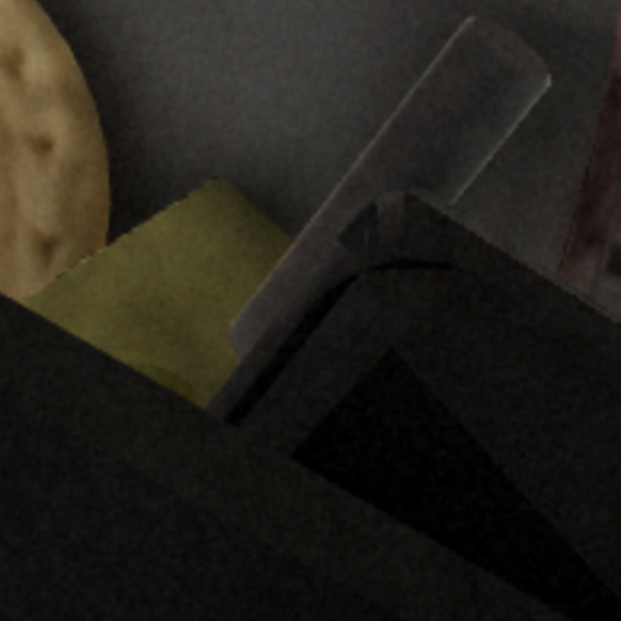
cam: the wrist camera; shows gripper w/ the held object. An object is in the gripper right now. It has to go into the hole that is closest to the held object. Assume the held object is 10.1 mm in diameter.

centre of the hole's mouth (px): (167, 418)
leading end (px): (261, 363)
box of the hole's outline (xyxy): [103, 363, 230, 477]
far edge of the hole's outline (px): (194, 386)
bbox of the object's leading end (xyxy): [220, 328, 301, 399]
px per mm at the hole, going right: 9.7
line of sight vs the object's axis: 59°

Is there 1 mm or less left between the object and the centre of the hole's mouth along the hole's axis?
no
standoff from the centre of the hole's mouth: 0.73 cm
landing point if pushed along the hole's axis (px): (224, 408)

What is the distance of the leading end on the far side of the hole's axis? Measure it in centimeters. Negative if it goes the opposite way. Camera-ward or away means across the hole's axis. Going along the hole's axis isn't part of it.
0.81

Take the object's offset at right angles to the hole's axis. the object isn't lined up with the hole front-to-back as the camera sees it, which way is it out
back, away from the camera

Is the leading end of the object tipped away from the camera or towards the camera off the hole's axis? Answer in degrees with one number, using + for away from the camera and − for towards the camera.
-1

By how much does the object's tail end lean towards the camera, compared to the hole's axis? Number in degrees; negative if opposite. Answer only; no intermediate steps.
-1
